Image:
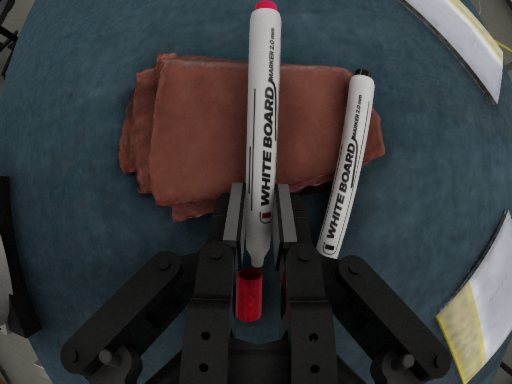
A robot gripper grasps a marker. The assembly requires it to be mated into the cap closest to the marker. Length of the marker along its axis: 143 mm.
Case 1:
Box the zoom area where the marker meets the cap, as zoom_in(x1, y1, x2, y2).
zoom_in(210, 230, 310, 330)
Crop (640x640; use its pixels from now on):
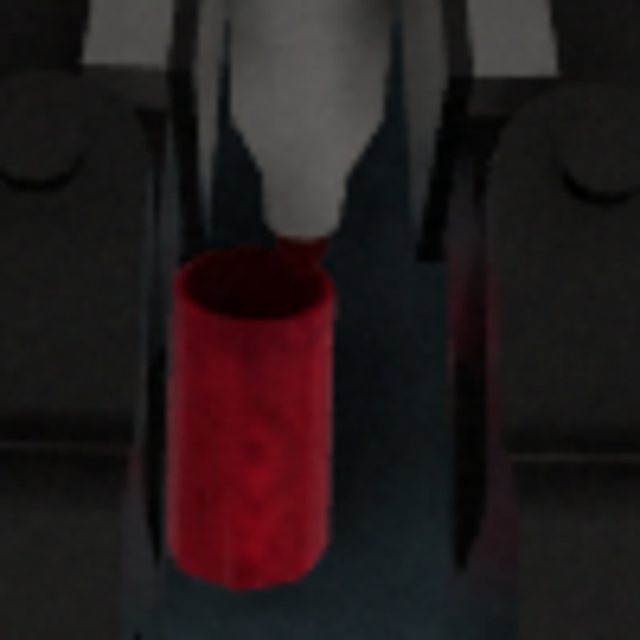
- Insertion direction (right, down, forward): [-0.04, 0.99, 0.15]
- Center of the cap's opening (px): x=253, y=283
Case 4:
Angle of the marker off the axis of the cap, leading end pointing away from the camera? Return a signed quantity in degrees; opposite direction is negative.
7.0
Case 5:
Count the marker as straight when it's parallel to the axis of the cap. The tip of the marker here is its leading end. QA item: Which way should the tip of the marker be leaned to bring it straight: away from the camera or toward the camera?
The tip should be leaned 7.0° toward the camera.
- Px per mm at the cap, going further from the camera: 5.2
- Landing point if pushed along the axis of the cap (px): x=298, y=302
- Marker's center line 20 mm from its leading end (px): x=307, y=79
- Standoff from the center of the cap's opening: 3 mm
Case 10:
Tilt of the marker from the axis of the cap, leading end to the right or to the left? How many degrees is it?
Right, 0.5°
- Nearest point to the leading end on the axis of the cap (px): x=254, y=255
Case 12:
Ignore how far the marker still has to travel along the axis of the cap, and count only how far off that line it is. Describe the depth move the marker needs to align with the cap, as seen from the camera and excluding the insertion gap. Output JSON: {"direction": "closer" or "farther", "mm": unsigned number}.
{"direction": "farther", "mm": 3}
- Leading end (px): x=299, y=273
